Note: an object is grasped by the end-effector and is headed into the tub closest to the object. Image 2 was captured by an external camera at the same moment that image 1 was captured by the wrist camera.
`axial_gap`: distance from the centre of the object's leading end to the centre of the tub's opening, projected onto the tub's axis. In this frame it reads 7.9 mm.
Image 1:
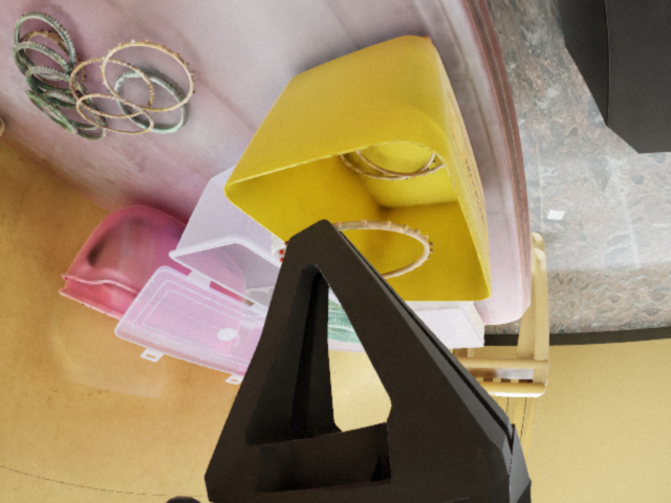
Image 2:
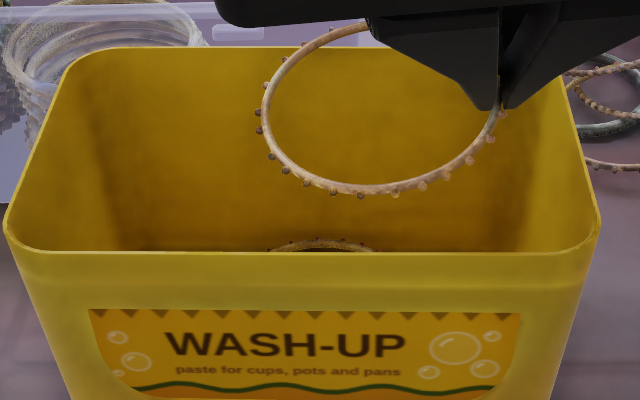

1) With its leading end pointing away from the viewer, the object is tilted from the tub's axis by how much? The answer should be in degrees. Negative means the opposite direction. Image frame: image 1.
-1
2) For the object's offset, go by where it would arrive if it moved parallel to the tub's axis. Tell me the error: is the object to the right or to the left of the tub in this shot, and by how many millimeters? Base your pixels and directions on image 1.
To the left, 10.5 millimeters
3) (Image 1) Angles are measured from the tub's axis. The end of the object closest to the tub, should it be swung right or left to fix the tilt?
It should be swung right.
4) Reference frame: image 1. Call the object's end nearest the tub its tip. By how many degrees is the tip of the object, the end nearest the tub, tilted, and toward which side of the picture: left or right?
13° to the left
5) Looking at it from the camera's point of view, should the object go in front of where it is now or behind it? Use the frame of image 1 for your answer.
behind
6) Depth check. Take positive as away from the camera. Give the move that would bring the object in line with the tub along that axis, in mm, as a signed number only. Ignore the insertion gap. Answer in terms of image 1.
+14.4
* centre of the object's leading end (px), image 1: (356, 254)
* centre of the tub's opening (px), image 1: (382, 255)
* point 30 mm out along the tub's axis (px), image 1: (371, 323)
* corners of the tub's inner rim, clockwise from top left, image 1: (214, 188), (433, 133), (491, 299), (363, 299)
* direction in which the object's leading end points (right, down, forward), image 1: [-0.03, -0.92, 0.39]
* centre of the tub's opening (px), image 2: (303, 138)
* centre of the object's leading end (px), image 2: (379, 104)
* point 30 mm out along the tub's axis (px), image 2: (298, 24)
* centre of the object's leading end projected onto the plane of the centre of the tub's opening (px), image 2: (379, 132)
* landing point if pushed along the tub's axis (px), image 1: (359, 236)
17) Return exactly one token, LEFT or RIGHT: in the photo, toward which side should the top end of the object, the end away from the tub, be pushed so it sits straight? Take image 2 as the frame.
RIGHT
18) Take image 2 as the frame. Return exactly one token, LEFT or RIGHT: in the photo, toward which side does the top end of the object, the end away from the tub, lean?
LEFT
